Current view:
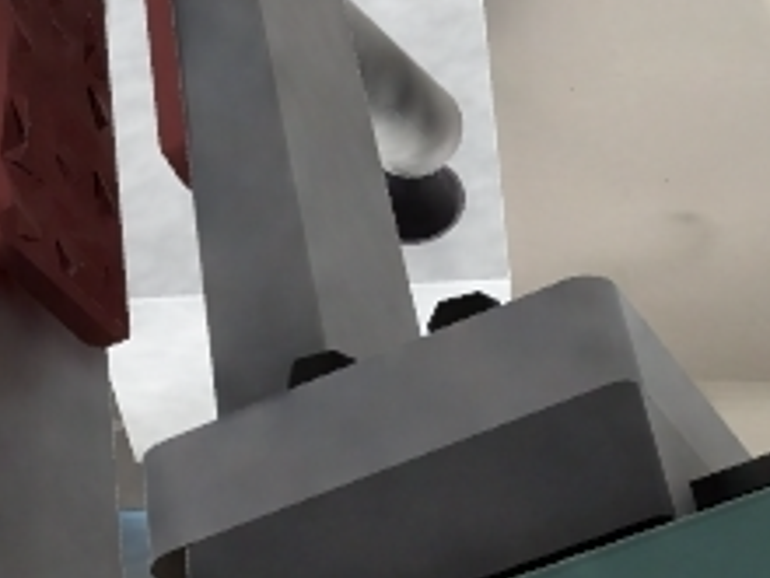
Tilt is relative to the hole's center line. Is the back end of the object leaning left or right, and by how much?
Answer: Left, 22°

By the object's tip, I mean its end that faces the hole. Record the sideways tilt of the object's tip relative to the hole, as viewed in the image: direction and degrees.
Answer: Right, 22°

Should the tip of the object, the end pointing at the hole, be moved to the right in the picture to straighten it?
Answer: No

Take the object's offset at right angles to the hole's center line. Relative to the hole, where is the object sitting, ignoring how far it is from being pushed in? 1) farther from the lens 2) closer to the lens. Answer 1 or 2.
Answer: 2

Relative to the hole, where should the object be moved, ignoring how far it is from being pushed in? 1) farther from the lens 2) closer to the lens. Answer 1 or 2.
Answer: 1

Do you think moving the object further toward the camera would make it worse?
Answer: Yes

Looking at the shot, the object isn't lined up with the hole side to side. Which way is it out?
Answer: Right

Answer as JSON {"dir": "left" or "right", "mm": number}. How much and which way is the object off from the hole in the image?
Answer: {"dir": "right", "mm": 2.1}

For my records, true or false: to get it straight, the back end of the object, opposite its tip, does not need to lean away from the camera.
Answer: False
